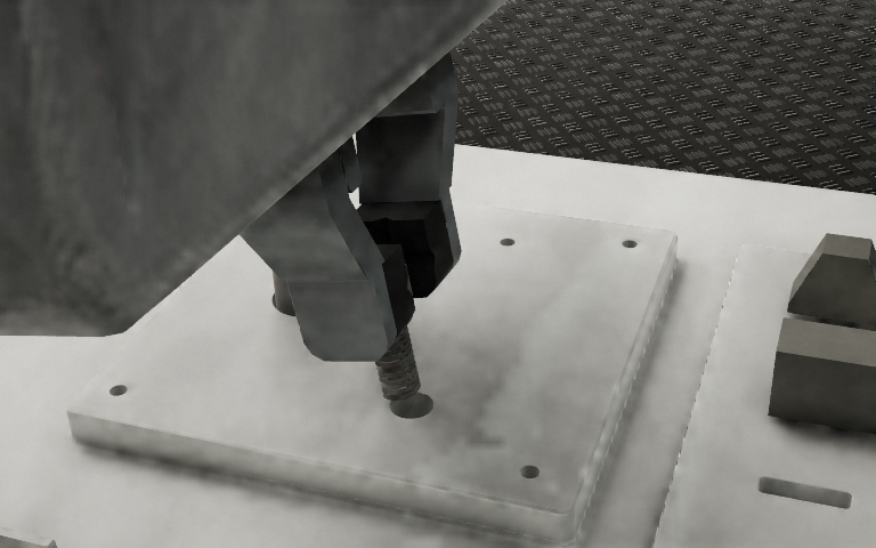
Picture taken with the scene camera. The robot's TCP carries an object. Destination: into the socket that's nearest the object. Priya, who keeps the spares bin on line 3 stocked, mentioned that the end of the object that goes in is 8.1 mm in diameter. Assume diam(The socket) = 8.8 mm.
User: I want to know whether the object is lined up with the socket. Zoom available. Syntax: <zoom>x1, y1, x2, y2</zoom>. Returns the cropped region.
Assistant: <zoom>340, 320, 470, 450</zoom>
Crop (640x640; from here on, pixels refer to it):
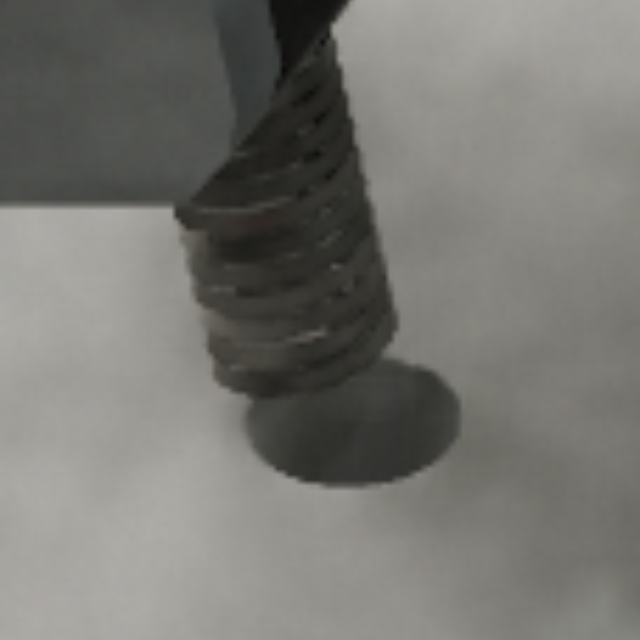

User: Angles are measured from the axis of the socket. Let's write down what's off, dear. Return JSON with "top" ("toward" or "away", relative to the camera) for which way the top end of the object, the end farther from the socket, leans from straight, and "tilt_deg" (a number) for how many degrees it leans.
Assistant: {"top": "away", "tilt_deg": 7}

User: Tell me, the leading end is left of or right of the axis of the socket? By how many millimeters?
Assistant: left, 1.8 mm

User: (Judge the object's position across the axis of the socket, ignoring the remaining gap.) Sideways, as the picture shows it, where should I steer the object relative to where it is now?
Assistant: Further right

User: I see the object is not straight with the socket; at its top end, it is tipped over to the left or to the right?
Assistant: It is tipped to the left.

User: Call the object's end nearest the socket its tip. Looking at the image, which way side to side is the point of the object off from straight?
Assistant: Right

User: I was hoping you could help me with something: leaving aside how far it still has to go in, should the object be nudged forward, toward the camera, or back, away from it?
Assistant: forward
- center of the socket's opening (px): [353, 418]
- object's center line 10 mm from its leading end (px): [259, 145]
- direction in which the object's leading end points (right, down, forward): [0.19, 0.89, 0.41]
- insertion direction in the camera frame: [0.03, 0.85, 0.52]
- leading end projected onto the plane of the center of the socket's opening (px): [307, 378]
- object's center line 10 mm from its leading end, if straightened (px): [294, 156]
